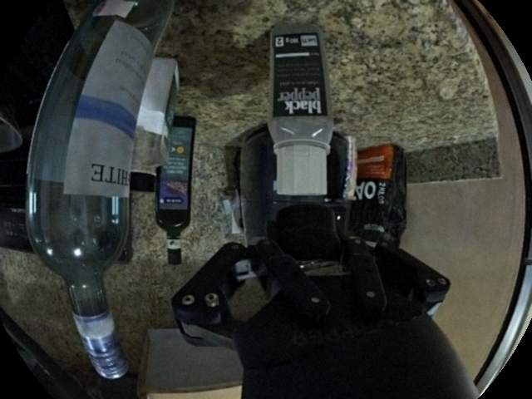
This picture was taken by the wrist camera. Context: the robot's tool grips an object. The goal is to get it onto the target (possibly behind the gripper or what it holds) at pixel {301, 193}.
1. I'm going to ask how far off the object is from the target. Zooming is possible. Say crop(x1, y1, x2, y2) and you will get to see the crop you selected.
crop(270, 180, 380, 290)
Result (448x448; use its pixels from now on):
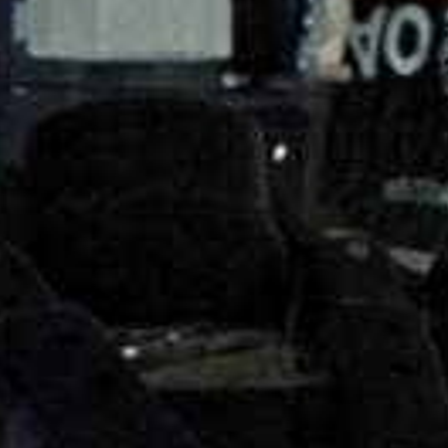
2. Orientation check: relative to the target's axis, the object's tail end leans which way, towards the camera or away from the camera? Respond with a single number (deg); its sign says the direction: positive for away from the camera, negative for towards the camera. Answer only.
-24
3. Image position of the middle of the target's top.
(128, 55)
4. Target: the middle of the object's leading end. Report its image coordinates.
(142, 144)
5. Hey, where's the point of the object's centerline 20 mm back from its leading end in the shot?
(146, 245)
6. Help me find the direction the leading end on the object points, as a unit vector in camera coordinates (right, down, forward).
[0.02, -0.90, 0.44]
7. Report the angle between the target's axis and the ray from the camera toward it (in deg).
87
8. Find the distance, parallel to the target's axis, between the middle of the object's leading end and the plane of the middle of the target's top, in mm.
17 mm
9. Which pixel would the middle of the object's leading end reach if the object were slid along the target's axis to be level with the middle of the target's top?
(143, 53)
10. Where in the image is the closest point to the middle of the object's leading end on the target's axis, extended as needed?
(127, 141)
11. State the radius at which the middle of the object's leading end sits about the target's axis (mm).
9
